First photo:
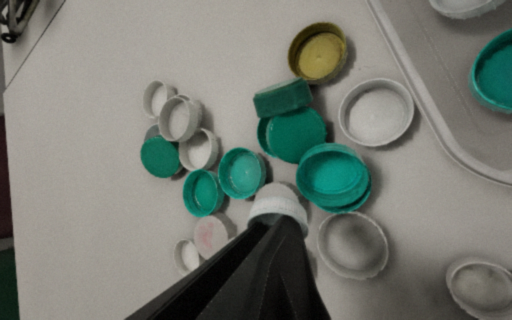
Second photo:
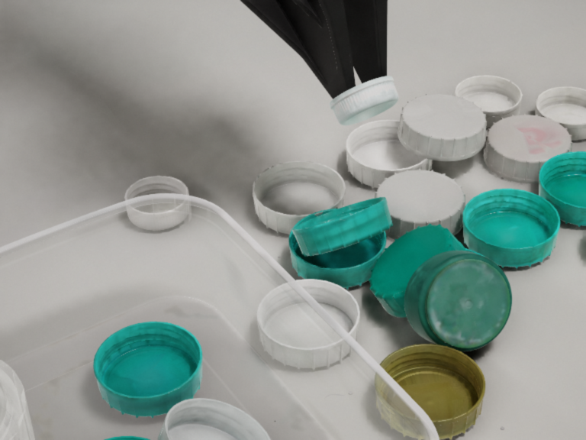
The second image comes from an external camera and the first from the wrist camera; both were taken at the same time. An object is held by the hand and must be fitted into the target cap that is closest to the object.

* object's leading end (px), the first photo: (278, 211)
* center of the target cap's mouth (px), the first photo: (330, 180)
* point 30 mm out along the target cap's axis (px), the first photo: (332, 218)
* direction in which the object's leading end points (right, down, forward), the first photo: [0.14, -0.68, 0.72]
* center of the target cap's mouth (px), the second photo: (338, 213)
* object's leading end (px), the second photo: (370, 113)
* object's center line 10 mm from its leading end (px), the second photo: (360, 90)
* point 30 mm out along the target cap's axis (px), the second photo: (315, 144)
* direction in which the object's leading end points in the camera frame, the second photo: [0.39, 0.92, -0.11]
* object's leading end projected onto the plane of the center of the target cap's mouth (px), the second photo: (397, 194)
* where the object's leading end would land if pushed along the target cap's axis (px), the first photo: (287, 171)
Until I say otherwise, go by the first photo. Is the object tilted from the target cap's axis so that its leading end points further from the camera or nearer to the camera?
nearer
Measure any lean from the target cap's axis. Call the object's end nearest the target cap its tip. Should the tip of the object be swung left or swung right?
It should be swung right.
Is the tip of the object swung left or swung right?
It's swung left.
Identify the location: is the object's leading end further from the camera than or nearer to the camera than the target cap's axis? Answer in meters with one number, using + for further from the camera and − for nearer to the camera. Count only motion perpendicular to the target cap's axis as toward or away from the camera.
-0.004
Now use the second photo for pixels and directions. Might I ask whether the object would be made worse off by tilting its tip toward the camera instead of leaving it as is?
Yes
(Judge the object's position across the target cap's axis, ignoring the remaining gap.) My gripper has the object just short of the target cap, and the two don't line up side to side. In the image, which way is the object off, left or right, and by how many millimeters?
Right, 25 mm
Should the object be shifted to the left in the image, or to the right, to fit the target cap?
It should be shifted to the left.
